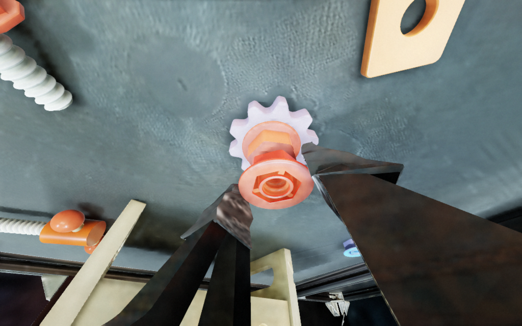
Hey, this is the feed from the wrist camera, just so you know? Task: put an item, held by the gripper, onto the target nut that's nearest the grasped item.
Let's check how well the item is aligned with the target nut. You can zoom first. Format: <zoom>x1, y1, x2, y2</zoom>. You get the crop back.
<zoom>220, 130, 320, 230</zoom>
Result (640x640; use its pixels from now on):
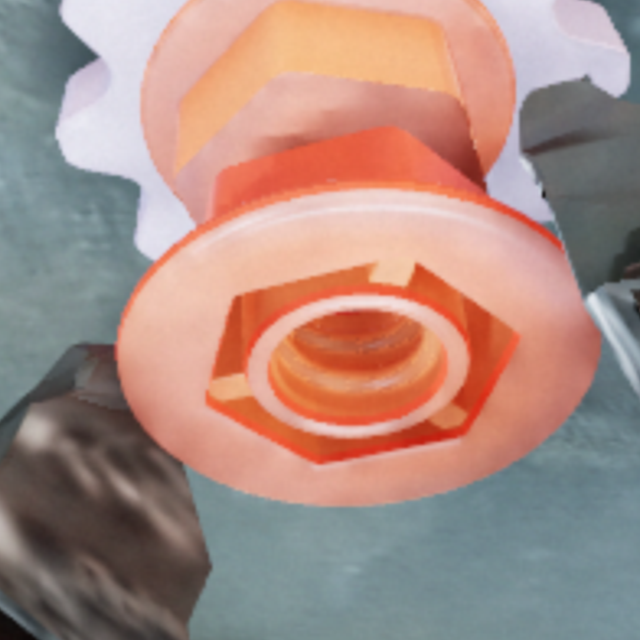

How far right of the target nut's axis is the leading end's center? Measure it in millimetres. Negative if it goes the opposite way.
0.3

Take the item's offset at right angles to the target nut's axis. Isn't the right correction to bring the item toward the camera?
Yes
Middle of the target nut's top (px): x=335, y=199
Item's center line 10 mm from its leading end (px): x=355, y=348
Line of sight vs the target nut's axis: 41 degrees
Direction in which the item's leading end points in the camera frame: [-0.01, -0.66, 0.75]
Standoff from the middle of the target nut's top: 4.4 mm
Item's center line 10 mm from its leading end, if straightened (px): x=356, y=348
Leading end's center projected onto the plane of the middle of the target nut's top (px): x=341, y=219
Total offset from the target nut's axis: 2.4 mm
